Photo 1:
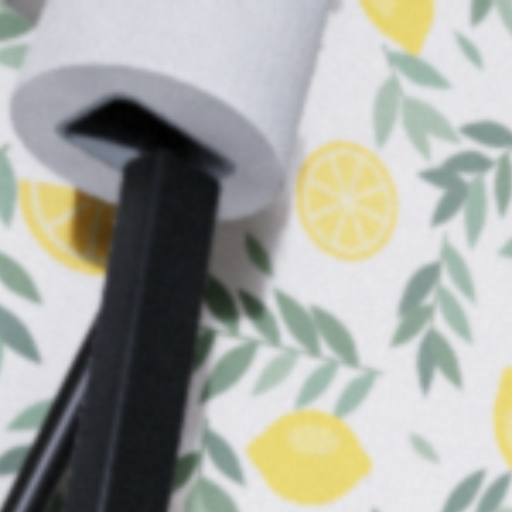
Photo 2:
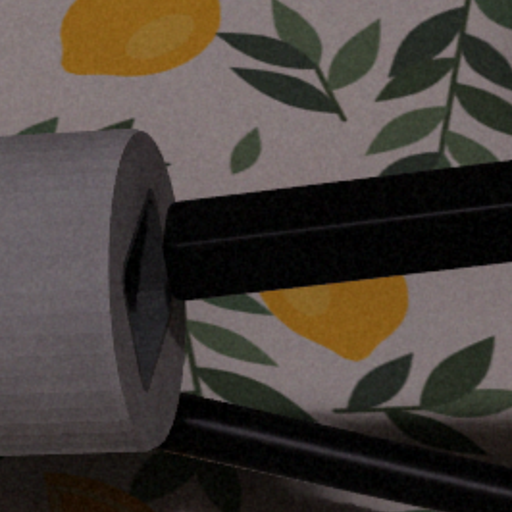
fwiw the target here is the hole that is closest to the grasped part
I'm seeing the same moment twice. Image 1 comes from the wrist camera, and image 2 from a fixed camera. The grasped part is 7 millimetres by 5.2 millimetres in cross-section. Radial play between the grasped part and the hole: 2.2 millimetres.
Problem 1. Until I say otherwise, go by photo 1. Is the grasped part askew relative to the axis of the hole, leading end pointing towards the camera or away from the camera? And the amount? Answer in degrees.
towards, 3.4°
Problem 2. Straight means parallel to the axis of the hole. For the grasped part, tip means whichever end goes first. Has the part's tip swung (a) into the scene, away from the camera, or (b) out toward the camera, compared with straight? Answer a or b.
b
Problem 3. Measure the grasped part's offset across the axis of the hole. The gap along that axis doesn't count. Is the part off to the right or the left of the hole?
It's off to the right.
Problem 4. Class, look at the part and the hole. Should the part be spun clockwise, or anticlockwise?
anticlockwise
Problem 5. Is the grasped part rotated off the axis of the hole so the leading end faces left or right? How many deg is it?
left, 6.7°
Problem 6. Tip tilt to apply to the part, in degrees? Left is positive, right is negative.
-6.7°
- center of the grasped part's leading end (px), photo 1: [173, 168]
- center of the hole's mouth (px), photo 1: [144, 147]
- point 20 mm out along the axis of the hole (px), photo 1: [80, 348]
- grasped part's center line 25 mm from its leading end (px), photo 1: [127, 443]
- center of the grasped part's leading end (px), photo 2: [168, 252]
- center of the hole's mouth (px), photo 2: [148, 289]
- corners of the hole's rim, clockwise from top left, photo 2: [151, 190], [173, 301], [145, 389], [122, 277]
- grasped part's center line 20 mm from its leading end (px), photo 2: [447, 218]
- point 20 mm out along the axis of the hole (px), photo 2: [425, 277]
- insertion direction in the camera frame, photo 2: [-0.94, 0.03, 0.34]
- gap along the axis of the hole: 0.0013 m
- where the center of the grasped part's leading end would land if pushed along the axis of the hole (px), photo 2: [150, 253]
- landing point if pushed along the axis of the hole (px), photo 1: [177, 155]
